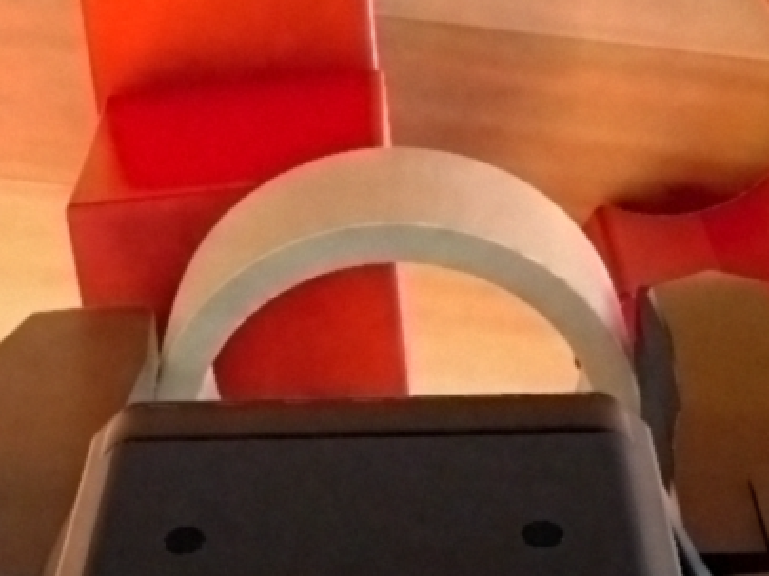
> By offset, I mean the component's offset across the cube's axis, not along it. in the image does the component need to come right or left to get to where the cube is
left

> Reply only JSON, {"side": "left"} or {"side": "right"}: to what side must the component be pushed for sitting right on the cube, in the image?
{"side": "left"}

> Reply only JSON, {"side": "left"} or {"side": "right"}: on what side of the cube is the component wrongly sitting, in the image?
{"side": "right"}

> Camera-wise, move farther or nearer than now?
Farther

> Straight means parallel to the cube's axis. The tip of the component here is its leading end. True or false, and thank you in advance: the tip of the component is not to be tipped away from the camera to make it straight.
False

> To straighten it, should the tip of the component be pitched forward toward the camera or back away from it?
The tip should be pitched back away from the camera.
